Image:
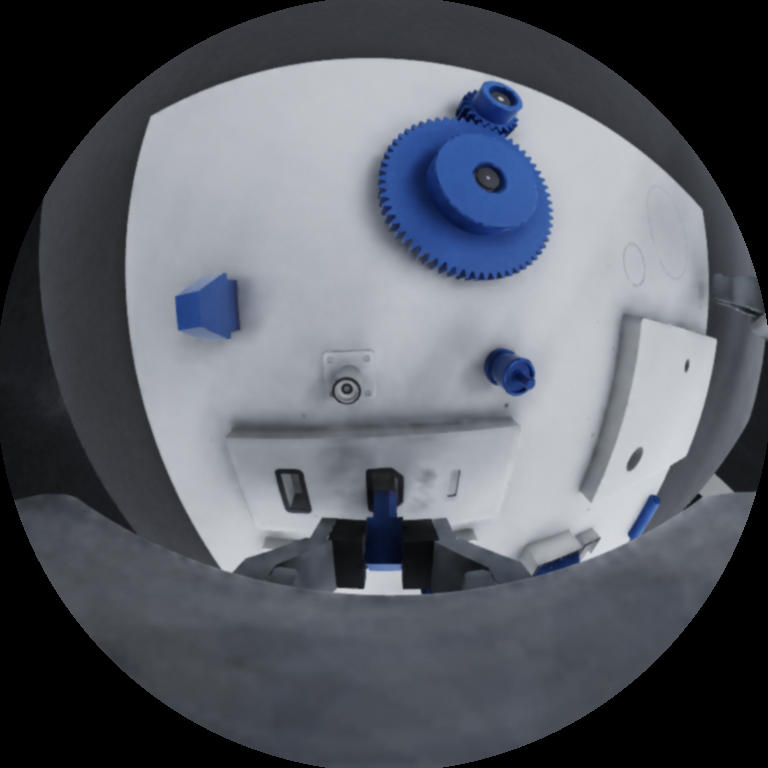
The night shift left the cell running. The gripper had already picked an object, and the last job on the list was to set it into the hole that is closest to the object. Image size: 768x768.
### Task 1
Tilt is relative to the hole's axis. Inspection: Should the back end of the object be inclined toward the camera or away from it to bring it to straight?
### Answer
The back end should be inclined 26° toward the camera.
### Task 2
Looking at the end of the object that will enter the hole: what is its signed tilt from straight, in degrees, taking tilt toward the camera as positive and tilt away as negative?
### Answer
26°
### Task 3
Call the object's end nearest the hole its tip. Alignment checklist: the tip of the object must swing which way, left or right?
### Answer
left
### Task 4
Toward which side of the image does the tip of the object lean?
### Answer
Right
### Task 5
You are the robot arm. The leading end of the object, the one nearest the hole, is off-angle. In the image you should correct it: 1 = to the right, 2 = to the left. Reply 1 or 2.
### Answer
2
